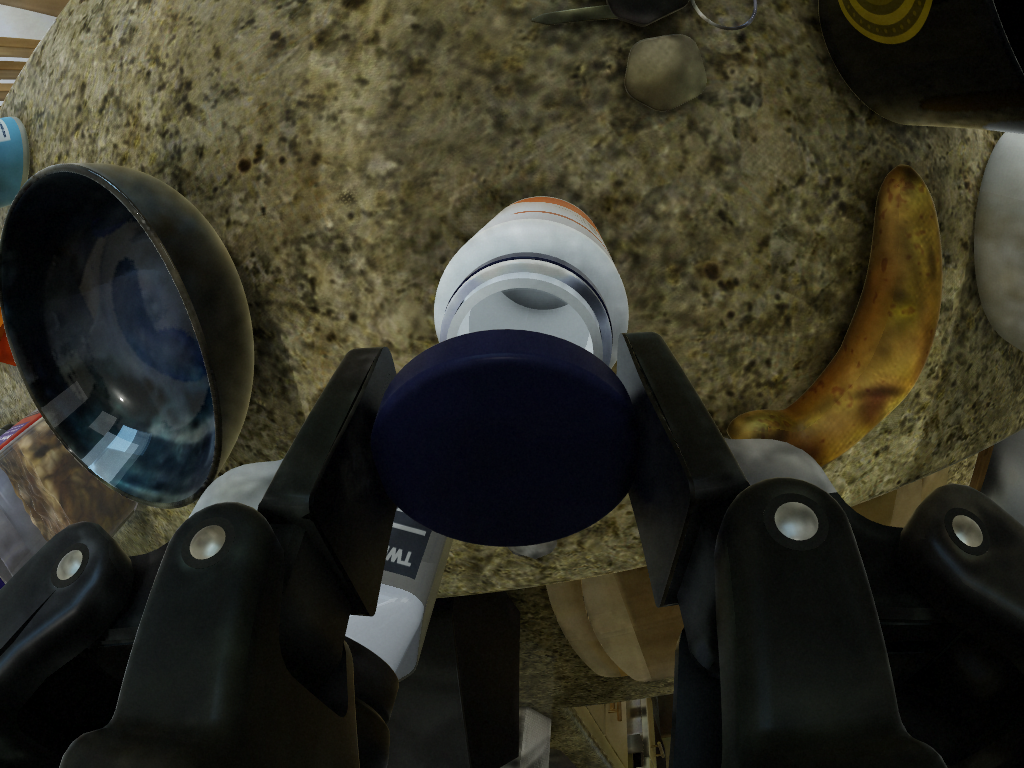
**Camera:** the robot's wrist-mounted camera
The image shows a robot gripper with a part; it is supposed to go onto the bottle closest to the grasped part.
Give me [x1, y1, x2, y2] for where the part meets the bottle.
[350, 210, 750, 610]
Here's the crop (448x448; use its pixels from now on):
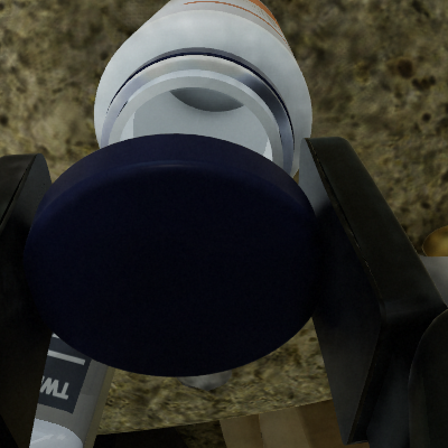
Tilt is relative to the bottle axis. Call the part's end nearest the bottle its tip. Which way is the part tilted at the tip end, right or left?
Left
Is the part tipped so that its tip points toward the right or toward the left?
Its tip points toward the left.
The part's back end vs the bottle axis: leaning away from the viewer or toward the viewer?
Away
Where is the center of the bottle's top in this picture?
(194, 162)
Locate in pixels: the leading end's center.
(175, 259)
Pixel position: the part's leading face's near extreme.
(202, 134)
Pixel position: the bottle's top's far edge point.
(179, 236)
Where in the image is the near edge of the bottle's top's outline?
(210, 77)
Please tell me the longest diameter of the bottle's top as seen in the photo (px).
178 px
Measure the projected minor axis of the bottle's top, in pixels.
161 px
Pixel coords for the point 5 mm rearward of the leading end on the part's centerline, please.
(175, 286)
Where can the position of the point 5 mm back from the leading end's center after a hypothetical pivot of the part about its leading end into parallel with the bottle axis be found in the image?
(170, 281)
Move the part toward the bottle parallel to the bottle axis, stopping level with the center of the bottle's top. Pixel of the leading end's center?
(194, 162)
